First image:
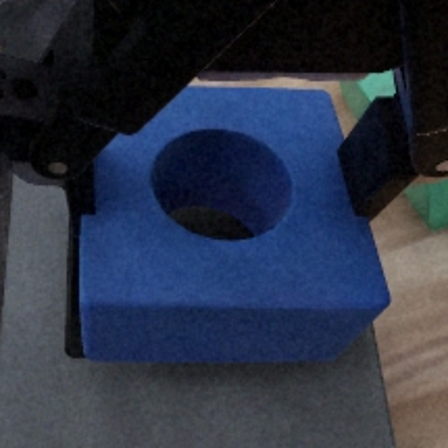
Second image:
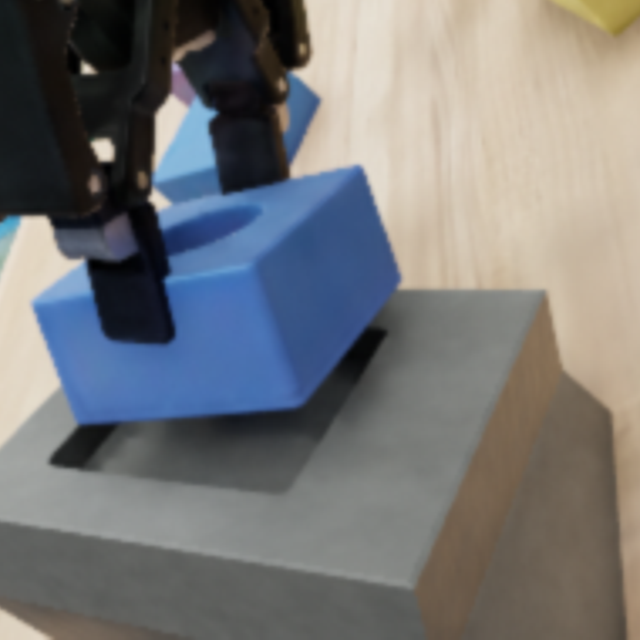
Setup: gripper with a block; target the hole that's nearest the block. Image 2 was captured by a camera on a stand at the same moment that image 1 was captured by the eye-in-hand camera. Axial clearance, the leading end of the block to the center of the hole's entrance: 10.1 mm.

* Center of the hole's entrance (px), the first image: (175, 249)
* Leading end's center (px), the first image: (200, 254)
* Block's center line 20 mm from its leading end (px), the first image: (210, 219)
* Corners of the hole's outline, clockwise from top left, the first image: (70, 160), (274, 152), (301, 354), (63, 358)
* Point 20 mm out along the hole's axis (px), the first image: (177, 224)
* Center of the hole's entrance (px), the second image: (221, 395)
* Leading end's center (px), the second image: (243, 351)
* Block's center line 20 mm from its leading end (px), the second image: (219, 288)
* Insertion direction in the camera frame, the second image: [0.27, 0.92, 0.27]
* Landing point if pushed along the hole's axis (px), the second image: (252, 381)
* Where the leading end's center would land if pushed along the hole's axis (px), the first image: (198, 265)
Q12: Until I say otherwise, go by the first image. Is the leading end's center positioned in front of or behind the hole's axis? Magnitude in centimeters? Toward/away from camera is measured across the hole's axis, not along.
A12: 0.5 cm in front
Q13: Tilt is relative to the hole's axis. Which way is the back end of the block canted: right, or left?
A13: It's canted right.
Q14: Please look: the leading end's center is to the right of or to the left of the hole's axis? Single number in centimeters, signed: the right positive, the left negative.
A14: 0.9
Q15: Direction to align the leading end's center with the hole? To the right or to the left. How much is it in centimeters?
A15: 0.9 cm left
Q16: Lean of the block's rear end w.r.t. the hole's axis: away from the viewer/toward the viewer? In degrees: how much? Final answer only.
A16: 9° away
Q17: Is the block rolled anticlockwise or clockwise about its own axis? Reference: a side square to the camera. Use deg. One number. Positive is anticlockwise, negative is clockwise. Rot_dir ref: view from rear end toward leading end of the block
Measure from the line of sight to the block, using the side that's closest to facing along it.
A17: 18
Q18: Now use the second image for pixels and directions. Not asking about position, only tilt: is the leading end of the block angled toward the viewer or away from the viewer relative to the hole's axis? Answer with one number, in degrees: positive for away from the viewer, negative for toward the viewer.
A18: -9
